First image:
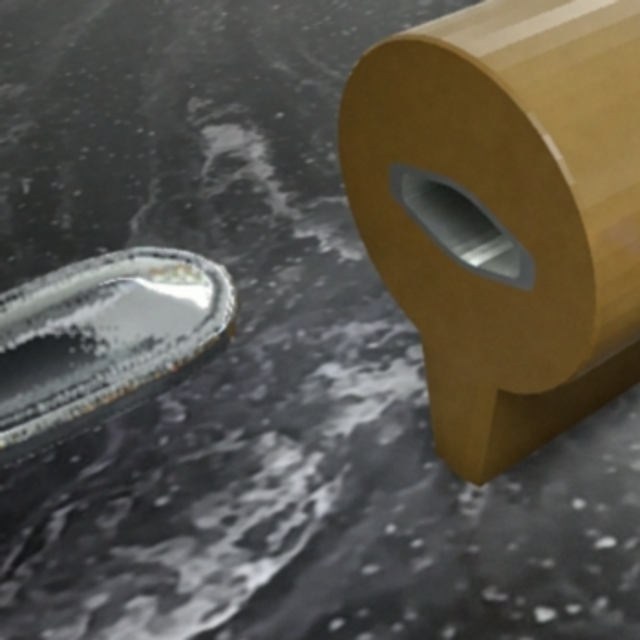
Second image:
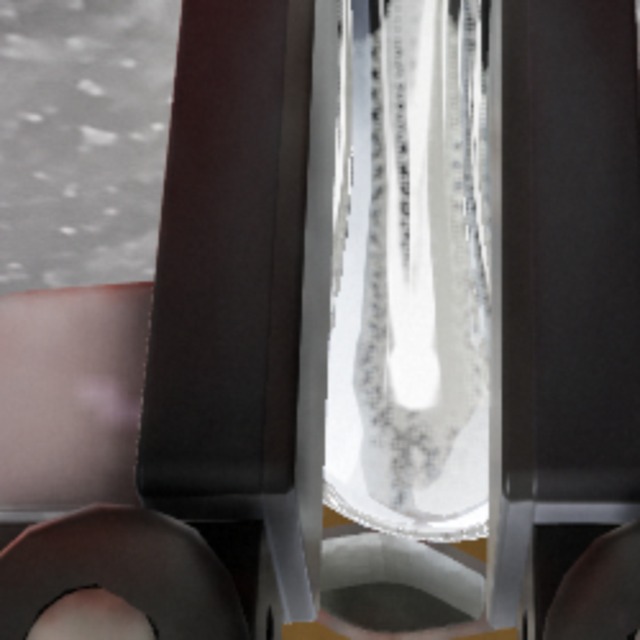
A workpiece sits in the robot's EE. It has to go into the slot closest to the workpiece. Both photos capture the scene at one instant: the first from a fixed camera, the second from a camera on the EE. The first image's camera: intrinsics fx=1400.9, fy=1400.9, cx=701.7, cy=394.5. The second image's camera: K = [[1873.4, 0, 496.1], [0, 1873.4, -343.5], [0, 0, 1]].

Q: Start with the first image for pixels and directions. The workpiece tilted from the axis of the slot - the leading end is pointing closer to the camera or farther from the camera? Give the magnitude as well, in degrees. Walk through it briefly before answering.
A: If it were straight, the workpiece would be seen about 66° from end-on
It's seen about 67° from end-on
Its rear end leans 67 - 66 = 1° farther from the camera, so its leading end points closer to the camera
Answer: 1 deg closer

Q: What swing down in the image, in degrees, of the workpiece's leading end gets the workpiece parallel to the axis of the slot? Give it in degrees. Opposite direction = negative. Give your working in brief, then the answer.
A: Leading end at (226, 276)
10 mm back along its center line: (142, 314)
If it were straight, that would be at (144, 314)
The difference has a component of 1.0 px up in the image
At about 9.86 px/mm, that's 1.0 / 9.86 = 0.1 mm
Its rear end leans asin(0.1 / 10) = 1° that way, so its leading end points down in the image
Answer: -1

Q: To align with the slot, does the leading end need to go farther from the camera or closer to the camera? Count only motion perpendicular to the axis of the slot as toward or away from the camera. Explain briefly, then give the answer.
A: The first image: leading end at (226, 276), slot at (459, 225)
The second image: leading end at (414, 519), slot at (384, 582)
Let g be the gap along the axis, d the offset away from the first image's camera, and s the offset downward in the first image
s ≈ -6.1 mm
In the first image it looks 24.9 mm out along the axis: 0.83 g + 0.55 d + 0.01 s = 24.9
In the second image it looks 3.4 mm across the axis (right is positive): 0.91 d - 0.4 s = 3.4
Solving: g = 29.4 mm, d = 1.1 mm
Answer: closer

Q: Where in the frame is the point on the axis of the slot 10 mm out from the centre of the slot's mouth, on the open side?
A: (395, 257)

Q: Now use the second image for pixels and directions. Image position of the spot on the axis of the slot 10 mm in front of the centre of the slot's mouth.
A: (379, 546)

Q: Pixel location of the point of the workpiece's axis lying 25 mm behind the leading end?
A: (411, 400)

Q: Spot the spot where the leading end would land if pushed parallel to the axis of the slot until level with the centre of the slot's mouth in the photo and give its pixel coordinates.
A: (425, 629)

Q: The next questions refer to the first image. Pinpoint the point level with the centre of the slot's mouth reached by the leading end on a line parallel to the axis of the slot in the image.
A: (432, 181)

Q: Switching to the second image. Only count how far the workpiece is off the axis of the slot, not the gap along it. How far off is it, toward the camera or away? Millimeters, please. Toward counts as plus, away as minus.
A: +5.1 mm

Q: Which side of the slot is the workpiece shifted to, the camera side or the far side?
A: The camera side, 5.1 mm.
